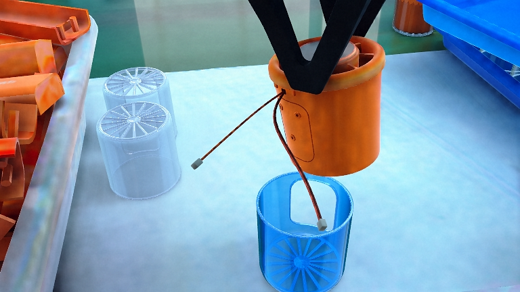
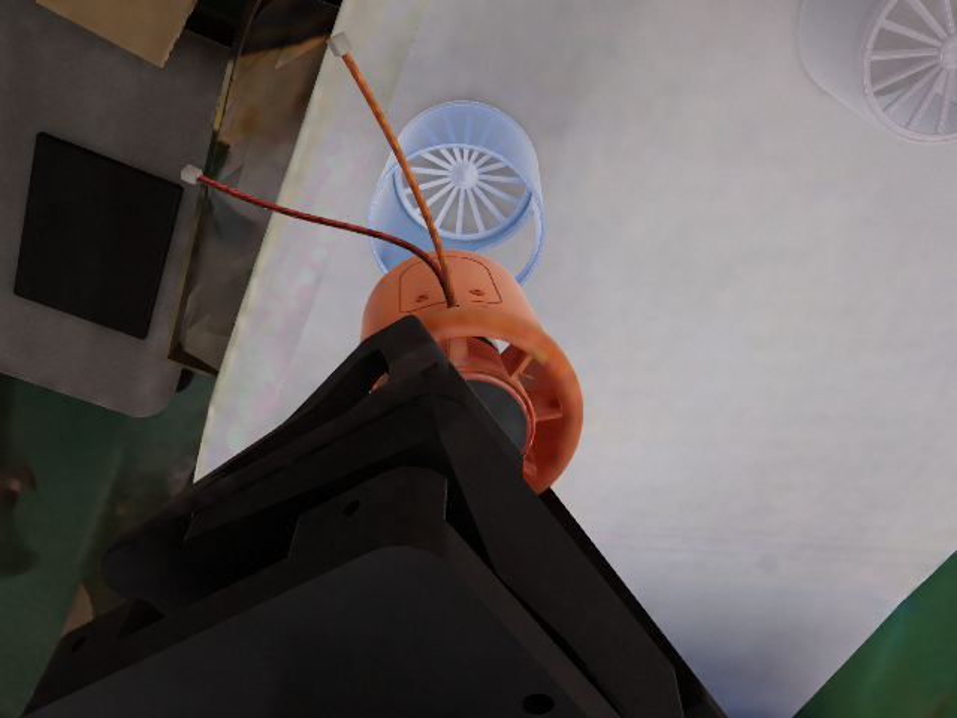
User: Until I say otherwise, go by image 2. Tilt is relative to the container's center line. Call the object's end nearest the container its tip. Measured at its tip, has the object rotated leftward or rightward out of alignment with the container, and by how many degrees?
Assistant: Leftward, 7°
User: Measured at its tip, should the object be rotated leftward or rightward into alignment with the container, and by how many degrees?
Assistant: Rightward, 7°
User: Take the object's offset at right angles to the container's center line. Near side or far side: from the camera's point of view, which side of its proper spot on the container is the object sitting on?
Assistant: Far side
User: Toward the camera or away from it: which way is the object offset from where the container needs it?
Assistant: Away
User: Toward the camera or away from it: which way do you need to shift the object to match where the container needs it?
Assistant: Toward
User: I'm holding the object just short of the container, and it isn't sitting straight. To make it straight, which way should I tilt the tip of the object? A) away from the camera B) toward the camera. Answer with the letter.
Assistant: B
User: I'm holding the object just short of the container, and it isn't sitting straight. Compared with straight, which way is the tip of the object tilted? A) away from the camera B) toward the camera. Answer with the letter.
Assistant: A
